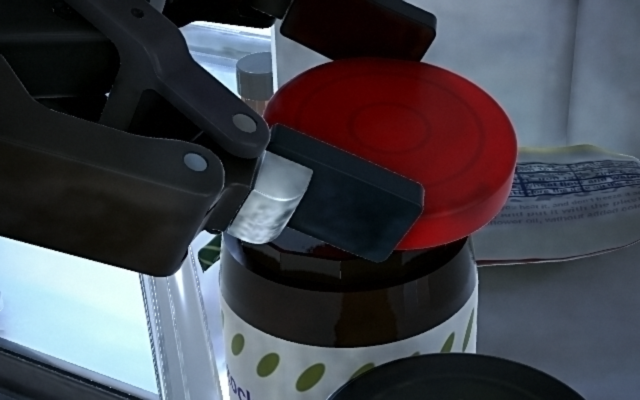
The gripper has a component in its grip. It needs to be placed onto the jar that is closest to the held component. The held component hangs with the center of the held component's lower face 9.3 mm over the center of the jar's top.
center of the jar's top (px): (345, 197)
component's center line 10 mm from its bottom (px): (389, 130)
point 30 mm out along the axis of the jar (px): (342, 91)
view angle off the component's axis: 50.4 degrees
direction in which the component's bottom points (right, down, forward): [-0.06, 0.74, 0.67]
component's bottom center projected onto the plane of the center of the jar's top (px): (385, 193)
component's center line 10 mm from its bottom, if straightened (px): (385, 126)
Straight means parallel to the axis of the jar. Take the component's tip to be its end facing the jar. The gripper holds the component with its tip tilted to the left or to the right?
The tip is tilted to the left.
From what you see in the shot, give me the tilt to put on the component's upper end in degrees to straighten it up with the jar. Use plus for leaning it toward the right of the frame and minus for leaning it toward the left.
-5.5°
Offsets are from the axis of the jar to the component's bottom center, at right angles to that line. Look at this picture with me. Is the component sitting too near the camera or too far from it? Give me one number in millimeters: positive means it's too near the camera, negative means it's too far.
-2 mm
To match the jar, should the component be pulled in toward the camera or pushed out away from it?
Pulled in
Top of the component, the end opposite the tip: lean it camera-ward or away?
Away
